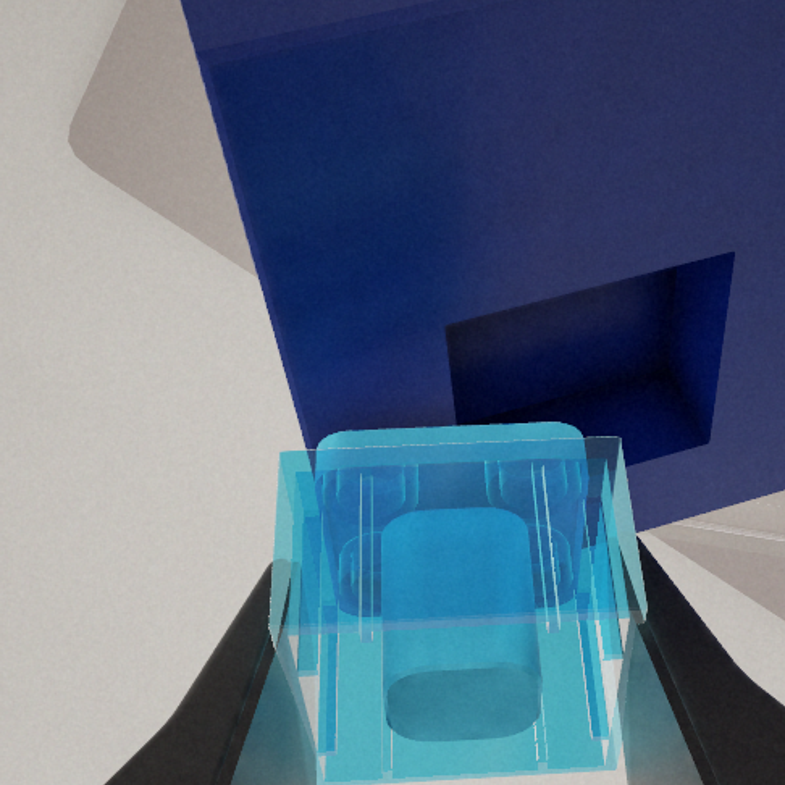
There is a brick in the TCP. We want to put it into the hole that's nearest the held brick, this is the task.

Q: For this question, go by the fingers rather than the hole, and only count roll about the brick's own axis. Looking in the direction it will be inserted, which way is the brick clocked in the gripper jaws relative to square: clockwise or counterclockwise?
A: Clockwise
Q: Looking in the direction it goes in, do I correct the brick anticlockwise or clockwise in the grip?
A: anticlockwise
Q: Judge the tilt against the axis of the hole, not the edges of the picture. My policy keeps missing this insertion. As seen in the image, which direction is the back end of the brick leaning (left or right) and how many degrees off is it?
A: Left, 13 degrees
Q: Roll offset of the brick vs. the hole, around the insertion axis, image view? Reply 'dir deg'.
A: cw 3
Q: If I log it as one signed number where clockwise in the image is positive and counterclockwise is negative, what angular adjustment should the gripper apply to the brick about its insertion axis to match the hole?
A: -3°
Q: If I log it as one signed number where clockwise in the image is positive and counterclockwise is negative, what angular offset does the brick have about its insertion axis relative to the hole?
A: 3°
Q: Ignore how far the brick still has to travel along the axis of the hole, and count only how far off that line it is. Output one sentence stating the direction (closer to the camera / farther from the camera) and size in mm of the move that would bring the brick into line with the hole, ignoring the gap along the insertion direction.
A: Move it 10 mm farther from the camera.
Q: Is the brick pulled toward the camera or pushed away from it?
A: pulled
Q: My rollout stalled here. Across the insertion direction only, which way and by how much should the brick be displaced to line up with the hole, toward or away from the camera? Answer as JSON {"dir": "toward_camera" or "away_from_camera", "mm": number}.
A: {"dir": "away_from_camera", "mm": 10}
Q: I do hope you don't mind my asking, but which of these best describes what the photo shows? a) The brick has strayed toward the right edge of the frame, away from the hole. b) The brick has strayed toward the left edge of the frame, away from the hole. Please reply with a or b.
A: b
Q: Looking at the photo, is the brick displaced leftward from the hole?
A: Yes
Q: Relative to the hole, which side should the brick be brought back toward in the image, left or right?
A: Right
